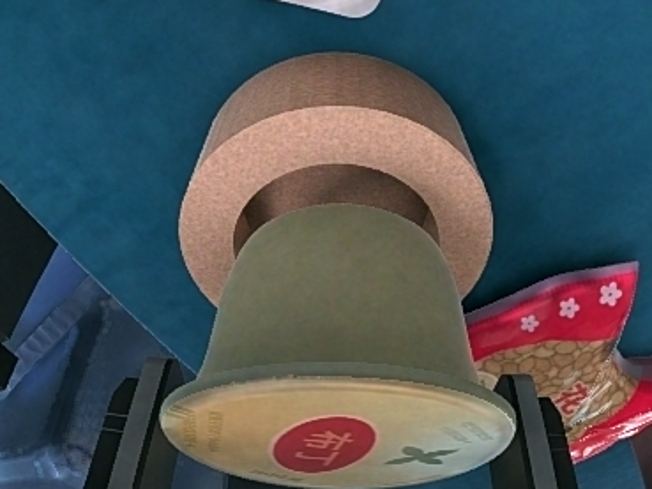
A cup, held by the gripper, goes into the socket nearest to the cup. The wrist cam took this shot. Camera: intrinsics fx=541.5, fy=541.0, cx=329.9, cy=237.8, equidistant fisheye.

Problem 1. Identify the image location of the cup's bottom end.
(341, 269)
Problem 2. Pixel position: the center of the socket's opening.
(336, 251)
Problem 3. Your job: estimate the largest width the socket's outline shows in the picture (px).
206
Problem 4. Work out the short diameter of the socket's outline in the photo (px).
156
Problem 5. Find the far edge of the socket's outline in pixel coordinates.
(337, 320)
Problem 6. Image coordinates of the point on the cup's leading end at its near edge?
(340, 198)
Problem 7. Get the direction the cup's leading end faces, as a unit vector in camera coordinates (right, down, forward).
[0.03, -0.77, 0.64]
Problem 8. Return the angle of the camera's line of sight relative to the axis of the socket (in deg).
41
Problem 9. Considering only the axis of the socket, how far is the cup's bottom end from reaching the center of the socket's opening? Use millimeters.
19.1 mm
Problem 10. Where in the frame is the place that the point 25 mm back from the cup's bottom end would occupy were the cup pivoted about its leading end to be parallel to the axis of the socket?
(342, 341)
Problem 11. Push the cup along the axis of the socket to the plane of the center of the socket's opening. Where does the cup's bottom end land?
(340, 224)
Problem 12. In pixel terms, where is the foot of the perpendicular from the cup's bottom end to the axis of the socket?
(336, 296)
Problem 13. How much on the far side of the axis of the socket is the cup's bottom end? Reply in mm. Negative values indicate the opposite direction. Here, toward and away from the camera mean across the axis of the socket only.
-10.6
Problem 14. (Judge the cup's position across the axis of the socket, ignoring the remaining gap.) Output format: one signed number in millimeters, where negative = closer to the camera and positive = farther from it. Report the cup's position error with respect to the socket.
-10.6
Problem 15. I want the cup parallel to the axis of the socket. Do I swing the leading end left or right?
left
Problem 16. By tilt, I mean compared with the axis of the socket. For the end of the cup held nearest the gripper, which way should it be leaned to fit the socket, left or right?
right
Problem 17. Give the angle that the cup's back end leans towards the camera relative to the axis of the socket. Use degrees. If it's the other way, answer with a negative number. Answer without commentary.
-10
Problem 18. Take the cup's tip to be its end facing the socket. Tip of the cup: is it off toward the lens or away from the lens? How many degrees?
Toward the lens, 10°
